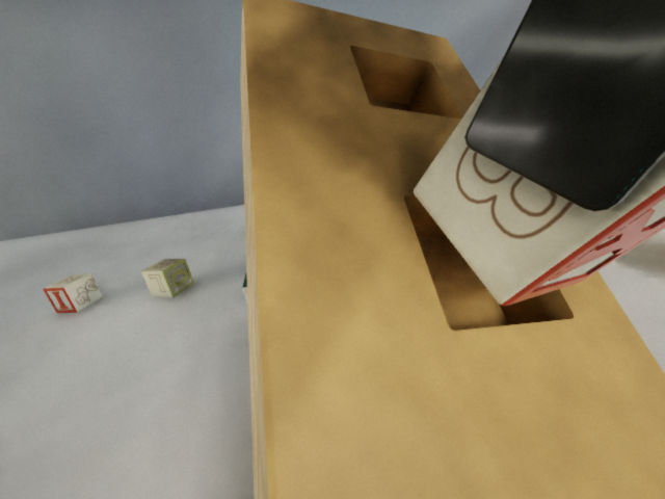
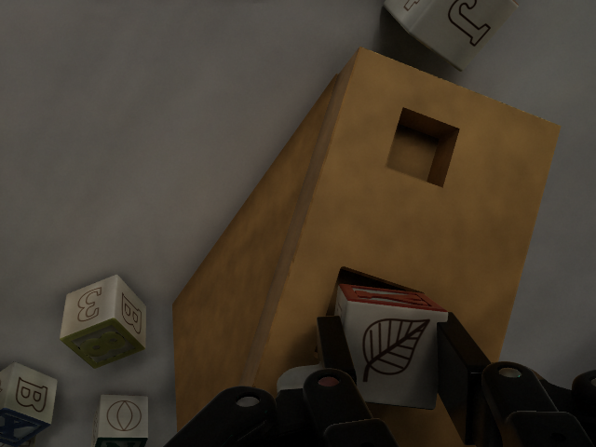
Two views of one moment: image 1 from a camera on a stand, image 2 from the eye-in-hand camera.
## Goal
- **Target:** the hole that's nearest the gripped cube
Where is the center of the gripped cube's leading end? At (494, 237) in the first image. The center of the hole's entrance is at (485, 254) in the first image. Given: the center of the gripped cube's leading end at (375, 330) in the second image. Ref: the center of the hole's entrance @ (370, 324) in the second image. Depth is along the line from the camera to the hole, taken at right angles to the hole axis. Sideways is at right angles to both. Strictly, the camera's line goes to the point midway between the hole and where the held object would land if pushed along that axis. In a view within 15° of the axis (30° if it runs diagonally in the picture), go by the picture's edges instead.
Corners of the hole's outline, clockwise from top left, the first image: (402, 195), (509, 201), (576, 318), (450, 331)
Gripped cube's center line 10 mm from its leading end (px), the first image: (529, 204)
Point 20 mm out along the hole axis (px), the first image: (559, 197)
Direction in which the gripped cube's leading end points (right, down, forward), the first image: [-0.35, 0.64, 0.69]
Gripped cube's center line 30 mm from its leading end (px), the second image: (391, 355)
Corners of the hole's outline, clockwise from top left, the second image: (340, 265), (425, 293), (400, 382), (312, 356)
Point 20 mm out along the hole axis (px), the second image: (389, 331)
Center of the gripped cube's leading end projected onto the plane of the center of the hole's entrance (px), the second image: (371, 328)
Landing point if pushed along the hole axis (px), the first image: (480, 248)

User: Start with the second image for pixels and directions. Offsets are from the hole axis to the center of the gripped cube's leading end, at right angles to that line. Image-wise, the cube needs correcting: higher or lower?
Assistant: Higher

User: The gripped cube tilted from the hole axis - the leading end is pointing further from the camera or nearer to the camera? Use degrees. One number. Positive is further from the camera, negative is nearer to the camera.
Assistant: 6.3

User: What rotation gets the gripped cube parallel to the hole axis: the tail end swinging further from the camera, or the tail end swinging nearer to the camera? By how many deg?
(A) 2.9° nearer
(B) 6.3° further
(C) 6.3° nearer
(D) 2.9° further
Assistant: B

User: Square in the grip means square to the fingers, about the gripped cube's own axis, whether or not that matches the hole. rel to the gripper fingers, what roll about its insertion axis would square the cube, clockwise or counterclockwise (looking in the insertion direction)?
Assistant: counterclockwise

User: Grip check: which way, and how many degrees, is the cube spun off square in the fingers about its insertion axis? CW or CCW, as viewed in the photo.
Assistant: CW 9.2°

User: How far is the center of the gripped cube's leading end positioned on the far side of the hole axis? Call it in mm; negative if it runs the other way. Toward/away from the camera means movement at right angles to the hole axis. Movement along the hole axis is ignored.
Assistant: 0.9

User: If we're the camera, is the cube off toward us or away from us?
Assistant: away from us

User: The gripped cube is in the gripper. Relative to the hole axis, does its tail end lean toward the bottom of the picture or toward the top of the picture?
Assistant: Down

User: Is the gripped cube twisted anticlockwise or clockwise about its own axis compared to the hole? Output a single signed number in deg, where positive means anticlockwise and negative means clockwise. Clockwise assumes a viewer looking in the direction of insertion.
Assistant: 11.6

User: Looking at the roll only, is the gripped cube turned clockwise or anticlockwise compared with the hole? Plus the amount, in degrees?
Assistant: Anticlockwise, 11.6°

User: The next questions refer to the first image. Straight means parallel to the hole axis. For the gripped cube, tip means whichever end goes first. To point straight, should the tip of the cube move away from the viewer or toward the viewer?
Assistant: away

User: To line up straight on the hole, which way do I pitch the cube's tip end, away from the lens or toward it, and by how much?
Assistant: Away from the lens, 10.3°
